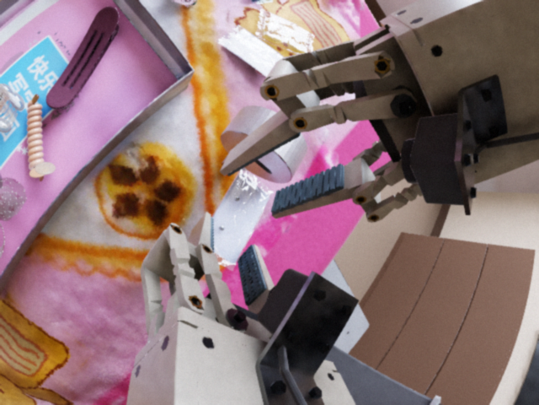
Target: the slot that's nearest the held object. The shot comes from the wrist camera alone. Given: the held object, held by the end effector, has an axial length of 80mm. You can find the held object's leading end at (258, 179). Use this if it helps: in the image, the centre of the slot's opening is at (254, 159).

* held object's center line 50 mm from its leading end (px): (231, 227)
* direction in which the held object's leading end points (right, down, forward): [0.42, -0.81, 0.40]
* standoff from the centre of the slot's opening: 6 mm
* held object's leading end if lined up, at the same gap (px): (250, 165)
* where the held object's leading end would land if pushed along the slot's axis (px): (262, 173)
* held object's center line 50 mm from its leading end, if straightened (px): (228, 227)
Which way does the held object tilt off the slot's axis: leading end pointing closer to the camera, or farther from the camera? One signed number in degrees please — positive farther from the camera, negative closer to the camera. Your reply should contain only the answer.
9.6
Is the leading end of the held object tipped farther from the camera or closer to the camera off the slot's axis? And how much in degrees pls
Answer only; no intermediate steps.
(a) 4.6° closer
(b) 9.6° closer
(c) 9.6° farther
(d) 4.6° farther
c
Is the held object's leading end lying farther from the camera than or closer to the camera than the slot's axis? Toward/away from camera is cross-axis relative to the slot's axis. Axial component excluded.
farther
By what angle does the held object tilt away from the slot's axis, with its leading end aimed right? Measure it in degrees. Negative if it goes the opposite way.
-2.0
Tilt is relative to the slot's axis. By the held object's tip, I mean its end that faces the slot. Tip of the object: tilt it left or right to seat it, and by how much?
Right by 2.0°
